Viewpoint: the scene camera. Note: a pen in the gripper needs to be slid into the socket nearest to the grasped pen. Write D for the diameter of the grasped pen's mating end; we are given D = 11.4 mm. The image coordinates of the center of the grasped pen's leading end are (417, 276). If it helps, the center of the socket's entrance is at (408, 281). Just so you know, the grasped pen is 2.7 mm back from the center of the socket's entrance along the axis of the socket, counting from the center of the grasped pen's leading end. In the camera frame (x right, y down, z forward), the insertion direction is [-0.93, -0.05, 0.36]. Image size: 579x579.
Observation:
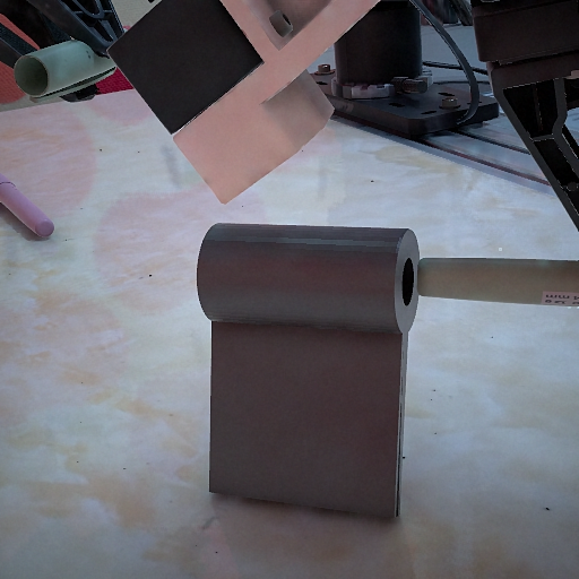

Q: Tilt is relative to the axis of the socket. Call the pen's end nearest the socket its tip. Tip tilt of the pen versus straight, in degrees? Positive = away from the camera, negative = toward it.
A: -12.8°

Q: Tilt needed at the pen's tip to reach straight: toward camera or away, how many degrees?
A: Away, 12.8°

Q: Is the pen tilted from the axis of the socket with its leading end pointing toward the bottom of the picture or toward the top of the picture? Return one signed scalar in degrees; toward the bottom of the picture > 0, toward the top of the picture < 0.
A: 0.3

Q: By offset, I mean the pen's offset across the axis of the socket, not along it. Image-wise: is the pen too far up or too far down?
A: Too far up

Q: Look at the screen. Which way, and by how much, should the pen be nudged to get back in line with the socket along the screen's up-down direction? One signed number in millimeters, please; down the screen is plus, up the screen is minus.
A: +1.4 mm

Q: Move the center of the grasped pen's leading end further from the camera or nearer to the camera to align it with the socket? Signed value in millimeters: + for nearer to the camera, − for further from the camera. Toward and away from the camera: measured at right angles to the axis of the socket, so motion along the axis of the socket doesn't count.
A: -1.5
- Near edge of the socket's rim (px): (402, 281)
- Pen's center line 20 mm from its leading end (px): (498, 280)
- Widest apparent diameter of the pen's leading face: 38 px
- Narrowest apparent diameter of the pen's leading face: 1 px
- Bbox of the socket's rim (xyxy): [401, 257, 413, 306]
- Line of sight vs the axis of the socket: 76.1°
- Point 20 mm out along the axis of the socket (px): (487, 285)
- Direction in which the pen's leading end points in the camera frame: [-0.99, -0.05, 0.14]
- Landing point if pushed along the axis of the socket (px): (406, 276)
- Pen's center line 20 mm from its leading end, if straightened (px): (497, 280)
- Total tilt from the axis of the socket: 12.8°
